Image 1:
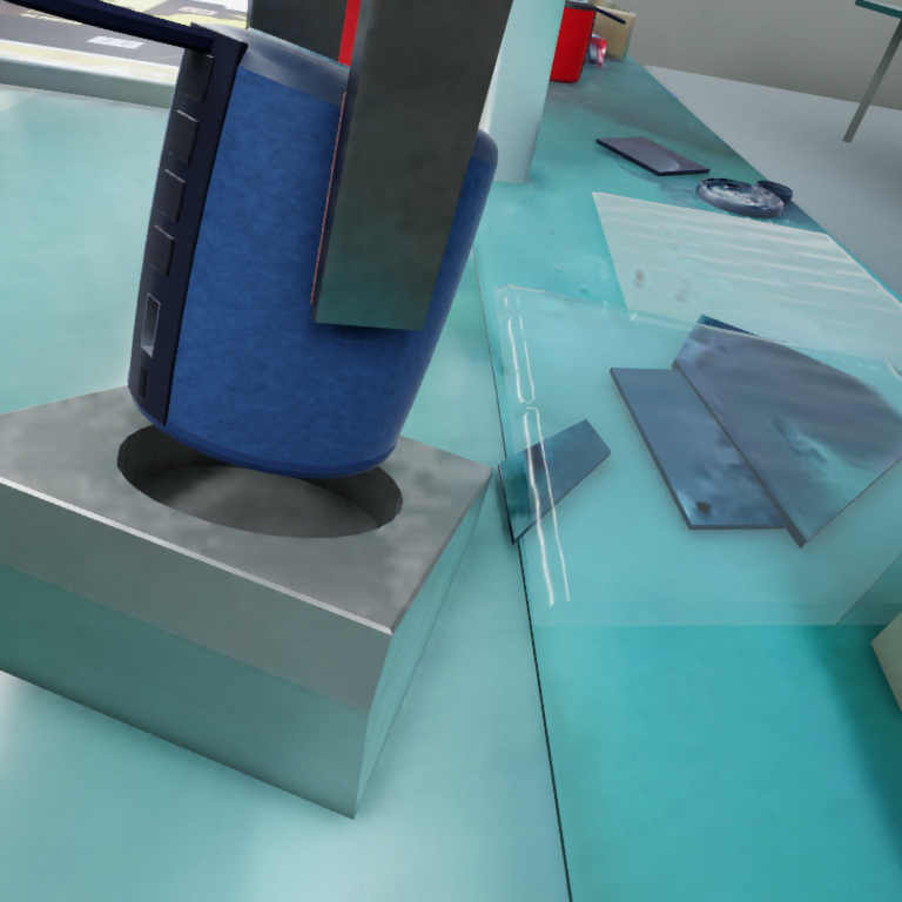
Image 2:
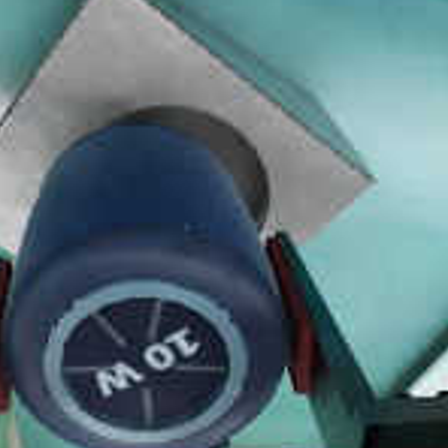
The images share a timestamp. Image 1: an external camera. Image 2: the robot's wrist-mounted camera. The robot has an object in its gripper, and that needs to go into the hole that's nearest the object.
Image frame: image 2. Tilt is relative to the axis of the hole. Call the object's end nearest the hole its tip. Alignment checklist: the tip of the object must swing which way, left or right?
right
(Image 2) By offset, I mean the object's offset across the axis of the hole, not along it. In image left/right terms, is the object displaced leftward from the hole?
Yes
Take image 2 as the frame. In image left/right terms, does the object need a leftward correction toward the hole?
No
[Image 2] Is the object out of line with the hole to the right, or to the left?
left
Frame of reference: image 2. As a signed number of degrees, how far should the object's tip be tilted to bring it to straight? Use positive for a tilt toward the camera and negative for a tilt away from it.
+2°
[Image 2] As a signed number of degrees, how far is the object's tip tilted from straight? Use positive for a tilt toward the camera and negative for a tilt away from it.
-2°
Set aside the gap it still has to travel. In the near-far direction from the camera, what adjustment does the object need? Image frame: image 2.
Move it nearer the camera.
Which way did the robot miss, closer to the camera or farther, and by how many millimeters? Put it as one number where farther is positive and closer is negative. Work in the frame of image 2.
+2.5 mm
